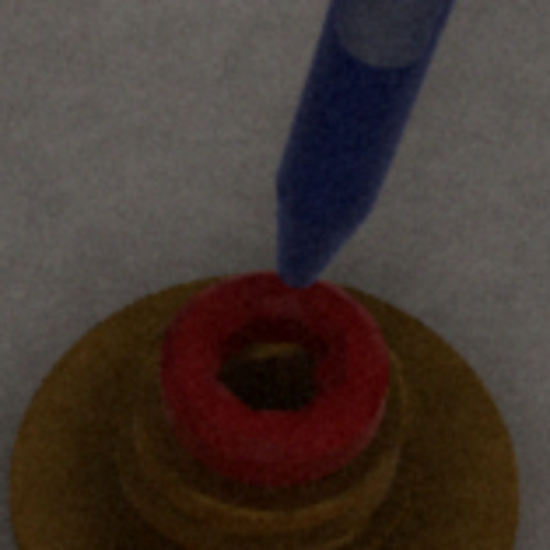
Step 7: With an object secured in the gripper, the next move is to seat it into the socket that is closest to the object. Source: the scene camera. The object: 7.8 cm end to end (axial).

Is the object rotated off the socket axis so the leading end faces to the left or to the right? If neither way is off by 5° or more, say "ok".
left
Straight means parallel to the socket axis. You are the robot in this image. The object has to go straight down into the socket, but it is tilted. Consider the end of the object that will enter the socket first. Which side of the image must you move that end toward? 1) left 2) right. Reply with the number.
2
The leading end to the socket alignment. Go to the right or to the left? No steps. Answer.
left
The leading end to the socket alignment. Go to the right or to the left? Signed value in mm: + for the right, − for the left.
-1
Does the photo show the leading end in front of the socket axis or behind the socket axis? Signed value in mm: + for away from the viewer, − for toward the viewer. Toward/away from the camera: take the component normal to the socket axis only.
+7
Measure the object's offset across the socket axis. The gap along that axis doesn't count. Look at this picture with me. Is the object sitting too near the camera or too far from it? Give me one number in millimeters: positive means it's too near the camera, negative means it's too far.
-7 mm
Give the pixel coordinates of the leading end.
(296, 271)
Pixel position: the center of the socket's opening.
(275, 354)
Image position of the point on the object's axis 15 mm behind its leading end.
(338, 152)
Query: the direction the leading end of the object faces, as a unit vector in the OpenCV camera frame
[-0.18, 0.48, 0.86]
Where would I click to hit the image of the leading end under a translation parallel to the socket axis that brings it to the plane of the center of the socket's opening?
(296, 281)
